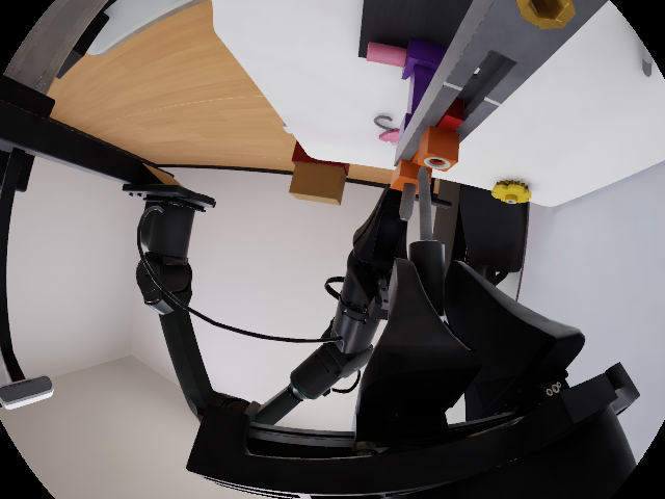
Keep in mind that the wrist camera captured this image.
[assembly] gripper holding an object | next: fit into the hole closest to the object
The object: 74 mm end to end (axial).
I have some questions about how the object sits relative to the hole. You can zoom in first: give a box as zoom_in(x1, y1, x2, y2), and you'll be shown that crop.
zoom_in(360, 120, 470, 230)
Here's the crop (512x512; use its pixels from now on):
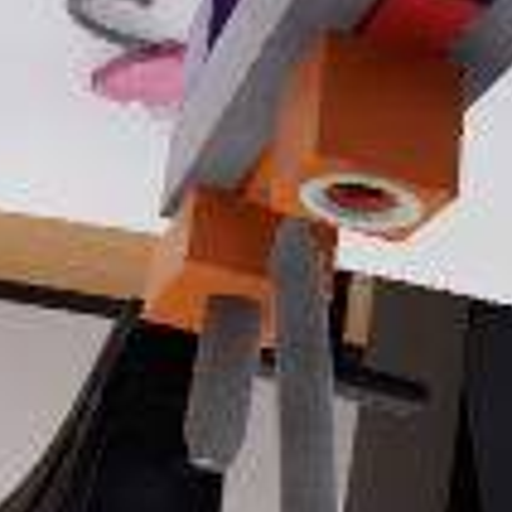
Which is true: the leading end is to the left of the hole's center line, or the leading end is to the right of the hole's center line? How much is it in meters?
Left, 0.008 m
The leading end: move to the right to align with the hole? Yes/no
Yes
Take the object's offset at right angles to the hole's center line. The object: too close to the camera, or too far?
Too close
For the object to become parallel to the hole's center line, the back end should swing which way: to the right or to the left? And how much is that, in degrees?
Left, 11°
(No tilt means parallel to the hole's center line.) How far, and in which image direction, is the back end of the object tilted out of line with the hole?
11° to the right
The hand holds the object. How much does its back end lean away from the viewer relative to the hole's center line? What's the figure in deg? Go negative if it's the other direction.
-5
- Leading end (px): x=292, y=218
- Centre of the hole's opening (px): x=360, y=203
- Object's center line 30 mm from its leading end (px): x=308, y=478
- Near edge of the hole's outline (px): x=363, y=185
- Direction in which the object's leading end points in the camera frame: [0.05, -0.99, 0.16]
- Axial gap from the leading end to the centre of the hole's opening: 0.007 m
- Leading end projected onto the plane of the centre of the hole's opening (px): x=298, y=163
